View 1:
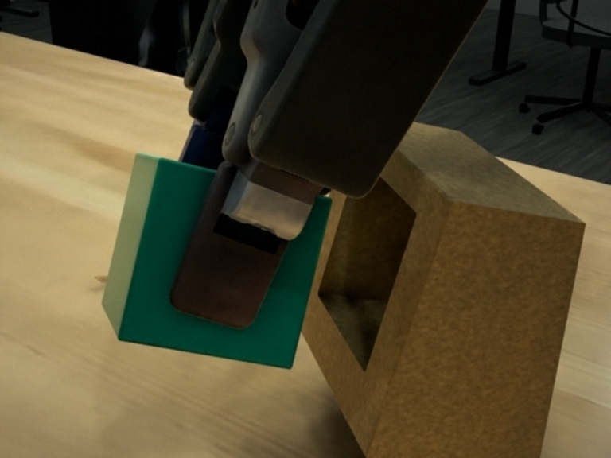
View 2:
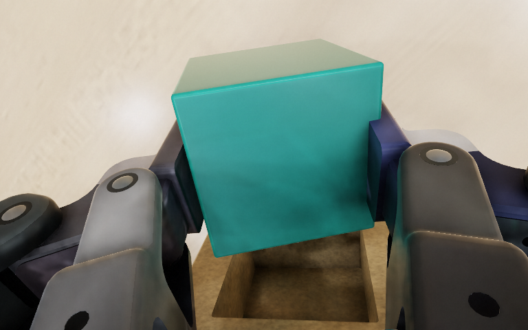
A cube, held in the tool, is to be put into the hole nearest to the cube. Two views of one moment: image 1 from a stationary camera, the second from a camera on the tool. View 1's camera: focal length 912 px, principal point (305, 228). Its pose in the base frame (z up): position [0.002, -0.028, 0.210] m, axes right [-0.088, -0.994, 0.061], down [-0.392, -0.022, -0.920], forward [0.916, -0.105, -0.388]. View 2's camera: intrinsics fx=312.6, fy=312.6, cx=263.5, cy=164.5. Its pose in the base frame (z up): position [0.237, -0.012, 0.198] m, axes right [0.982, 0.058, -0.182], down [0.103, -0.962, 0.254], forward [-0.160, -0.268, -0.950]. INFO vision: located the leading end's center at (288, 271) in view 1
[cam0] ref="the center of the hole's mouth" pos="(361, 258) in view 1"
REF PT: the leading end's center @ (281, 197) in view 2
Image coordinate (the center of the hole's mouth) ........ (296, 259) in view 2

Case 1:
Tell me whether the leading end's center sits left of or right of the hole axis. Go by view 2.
Left

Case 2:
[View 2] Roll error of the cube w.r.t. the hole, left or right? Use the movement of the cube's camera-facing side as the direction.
Right

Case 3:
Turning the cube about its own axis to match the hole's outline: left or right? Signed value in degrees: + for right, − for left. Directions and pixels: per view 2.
-16

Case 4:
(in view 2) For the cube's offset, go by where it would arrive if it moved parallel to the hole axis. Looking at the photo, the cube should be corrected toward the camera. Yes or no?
Yes

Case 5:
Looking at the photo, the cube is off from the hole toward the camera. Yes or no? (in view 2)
No

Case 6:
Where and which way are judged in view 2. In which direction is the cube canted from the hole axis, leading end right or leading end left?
Left

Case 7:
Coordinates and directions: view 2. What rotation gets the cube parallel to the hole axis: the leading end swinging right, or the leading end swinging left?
Right

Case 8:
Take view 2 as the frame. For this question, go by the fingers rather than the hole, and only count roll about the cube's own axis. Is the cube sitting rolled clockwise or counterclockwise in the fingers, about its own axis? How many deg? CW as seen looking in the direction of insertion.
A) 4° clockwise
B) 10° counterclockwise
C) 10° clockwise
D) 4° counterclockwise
B

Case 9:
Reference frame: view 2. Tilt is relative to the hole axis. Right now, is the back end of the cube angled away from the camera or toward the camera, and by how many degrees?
Toward the camera, 4 degrees

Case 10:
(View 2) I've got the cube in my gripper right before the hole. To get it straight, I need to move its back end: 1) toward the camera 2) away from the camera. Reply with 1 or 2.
2
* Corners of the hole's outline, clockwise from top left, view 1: (358, 153), (417, 213), (364, 374), (317, 294)
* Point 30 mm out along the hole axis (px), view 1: (261, 244)
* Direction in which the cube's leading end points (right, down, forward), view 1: [0.92, 0.21, 0.32]
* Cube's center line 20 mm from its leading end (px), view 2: (275, 143)
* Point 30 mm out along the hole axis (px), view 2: (285, 183)
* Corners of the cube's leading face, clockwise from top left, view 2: (215, 175), (326, 156), (376, 229), (214, 259)
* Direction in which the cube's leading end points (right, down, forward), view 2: [0.12, 0.87, 0.48]
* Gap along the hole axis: 21.5 mm
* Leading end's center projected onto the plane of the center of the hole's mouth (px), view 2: (289, 248)
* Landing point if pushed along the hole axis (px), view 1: (359, 280)
